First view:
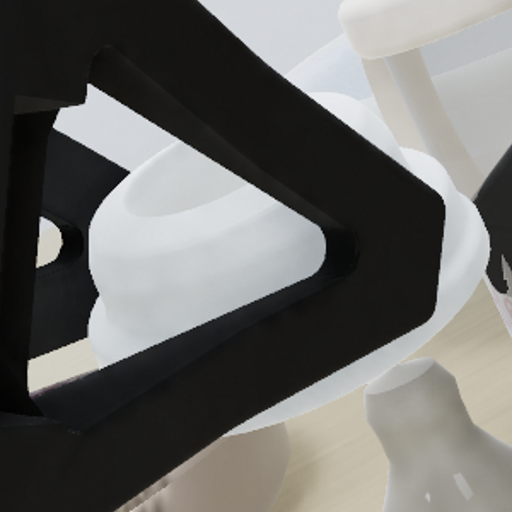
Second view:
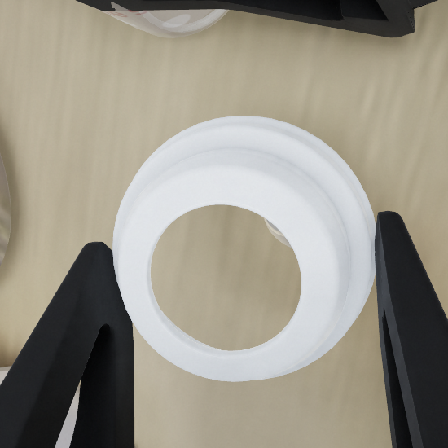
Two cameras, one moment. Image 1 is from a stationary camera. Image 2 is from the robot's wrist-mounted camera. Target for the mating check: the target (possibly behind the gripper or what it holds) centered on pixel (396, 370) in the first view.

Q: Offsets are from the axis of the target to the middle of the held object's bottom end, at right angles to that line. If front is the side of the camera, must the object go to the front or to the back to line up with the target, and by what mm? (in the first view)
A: To the front, 1.3 mm.

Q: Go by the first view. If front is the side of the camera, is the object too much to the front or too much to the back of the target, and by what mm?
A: Too much to the back, 1.3 mm.

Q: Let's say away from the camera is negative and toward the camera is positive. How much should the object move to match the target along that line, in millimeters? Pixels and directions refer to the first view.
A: +1.3 mm

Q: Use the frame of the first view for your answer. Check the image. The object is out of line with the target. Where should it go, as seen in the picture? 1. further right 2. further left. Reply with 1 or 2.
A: 1

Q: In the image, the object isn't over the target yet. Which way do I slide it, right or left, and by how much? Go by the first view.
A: Right, 8.5 mm

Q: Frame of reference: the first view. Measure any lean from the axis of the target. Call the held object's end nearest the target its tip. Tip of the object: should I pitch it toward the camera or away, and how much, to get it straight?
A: Toward, 12°

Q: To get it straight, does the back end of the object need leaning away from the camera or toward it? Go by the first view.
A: Away from the camera

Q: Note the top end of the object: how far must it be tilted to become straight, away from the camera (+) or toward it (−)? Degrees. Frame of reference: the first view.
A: 12°
